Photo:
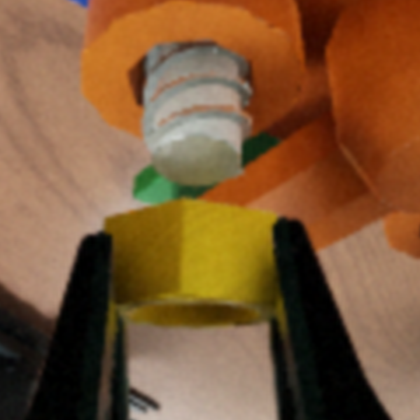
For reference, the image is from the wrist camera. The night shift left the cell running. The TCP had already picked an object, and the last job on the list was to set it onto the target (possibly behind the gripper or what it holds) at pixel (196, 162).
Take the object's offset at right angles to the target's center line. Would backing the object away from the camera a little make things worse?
Yes
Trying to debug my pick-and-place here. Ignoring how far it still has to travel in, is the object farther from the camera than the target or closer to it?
Farther
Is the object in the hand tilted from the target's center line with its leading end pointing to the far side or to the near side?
Near side
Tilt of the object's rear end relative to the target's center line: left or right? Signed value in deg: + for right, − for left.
0
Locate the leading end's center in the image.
[194, 228]
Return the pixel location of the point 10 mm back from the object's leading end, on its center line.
[194, 282]
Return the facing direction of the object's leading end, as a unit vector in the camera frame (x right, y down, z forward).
[0.01, -0.95, 0.30]
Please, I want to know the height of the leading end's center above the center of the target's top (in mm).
9
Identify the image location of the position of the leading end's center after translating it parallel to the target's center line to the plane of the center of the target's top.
[194, 186]
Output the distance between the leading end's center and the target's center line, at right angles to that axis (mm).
8
